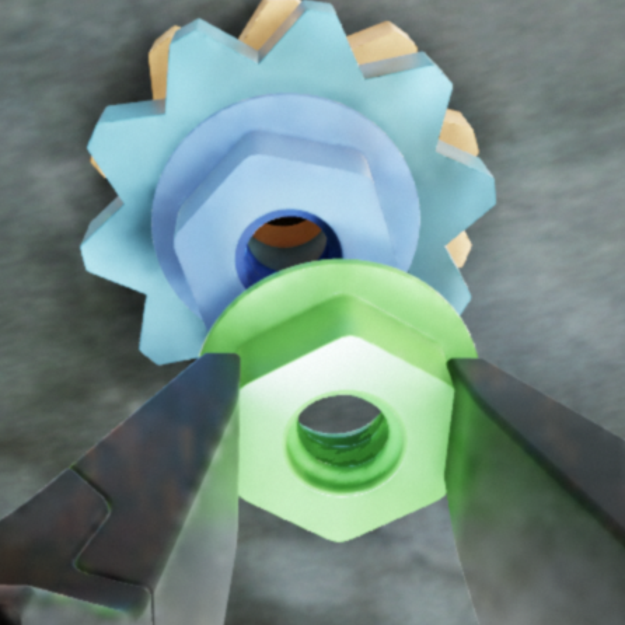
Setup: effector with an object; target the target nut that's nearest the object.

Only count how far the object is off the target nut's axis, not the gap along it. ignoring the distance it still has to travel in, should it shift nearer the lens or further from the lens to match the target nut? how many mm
nearer the lens, 16 mm

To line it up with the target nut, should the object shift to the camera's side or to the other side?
the camera's side

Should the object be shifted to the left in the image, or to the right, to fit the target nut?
It should be shifted to the left.

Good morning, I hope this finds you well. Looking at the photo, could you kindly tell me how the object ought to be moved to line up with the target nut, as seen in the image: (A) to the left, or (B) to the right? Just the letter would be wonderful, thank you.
A
